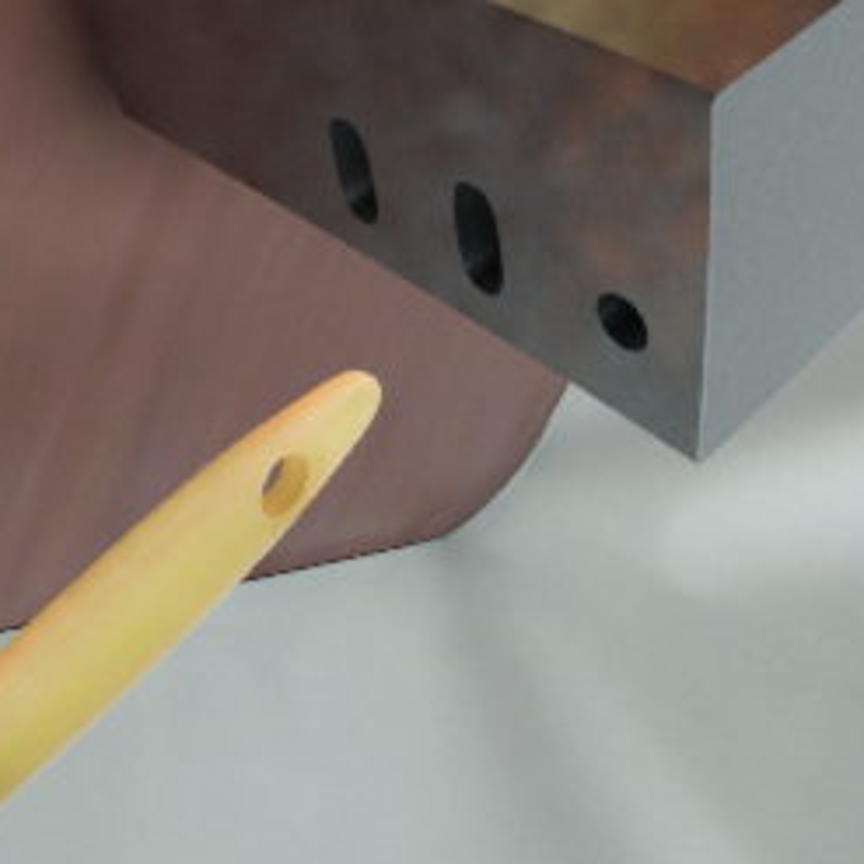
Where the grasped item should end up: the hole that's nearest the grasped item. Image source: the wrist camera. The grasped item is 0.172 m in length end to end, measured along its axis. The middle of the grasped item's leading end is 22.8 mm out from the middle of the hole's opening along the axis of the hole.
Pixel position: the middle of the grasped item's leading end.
(372,381)
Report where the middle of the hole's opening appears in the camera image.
(478,240)
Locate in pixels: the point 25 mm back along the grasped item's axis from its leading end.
(223,523)
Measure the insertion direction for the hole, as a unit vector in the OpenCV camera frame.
[0.80, -0.56, 0.24]
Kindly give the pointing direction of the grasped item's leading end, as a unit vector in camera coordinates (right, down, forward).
[0.71, -0.63, 0.30]
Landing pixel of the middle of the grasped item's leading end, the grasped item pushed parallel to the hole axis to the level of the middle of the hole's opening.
(508,280)
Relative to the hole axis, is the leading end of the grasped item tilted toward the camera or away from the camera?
Away
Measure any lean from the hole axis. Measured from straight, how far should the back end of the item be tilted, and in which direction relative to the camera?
4°, away from the camera
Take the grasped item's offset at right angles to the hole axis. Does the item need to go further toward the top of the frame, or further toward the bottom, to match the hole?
Further toward the top
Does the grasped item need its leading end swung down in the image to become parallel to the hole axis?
Yes
